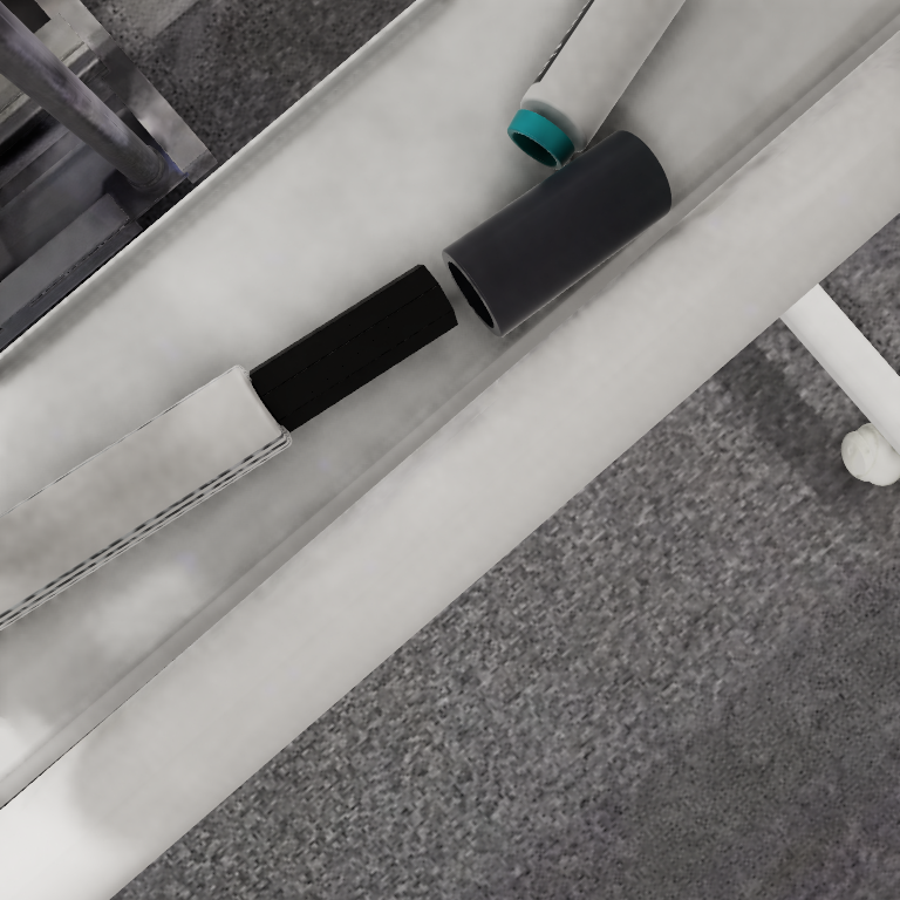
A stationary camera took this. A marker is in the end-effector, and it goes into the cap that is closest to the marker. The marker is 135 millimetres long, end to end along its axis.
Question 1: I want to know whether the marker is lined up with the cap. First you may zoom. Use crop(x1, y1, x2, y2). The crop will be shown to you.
crop(270, 170, 570, 470)
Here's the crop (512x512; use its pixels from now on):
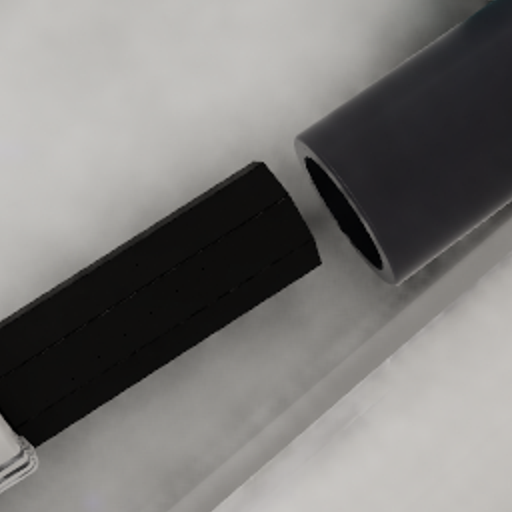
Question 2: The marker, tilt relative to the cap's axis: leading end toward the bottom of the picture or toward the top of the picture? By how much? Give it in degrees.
Down, 3°
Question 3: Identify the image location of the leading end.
(287, 212)
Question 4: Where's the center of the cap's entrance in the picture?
(346, 211)
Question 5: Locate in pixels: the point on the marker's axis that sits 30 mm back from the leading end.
(59, 357)
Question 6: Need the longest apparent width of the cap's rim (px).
137 px
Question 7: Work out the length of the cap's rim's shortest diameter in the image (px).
21 px
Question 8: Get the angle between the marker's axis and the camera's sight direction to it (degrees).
80°
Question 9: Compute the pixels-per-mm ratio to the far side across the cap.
1.4
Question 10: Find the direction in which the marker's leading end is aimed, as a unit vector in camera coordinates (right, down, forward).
[0.83, -0.55, 0.07]
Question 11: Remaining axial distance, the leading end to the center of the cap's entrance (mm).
5.6 mm
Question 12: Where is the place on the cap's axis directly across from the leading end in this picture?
(306, 240)
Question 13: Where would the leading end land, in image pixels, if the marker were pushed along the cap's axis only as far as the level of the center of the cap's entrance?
(328, 183)
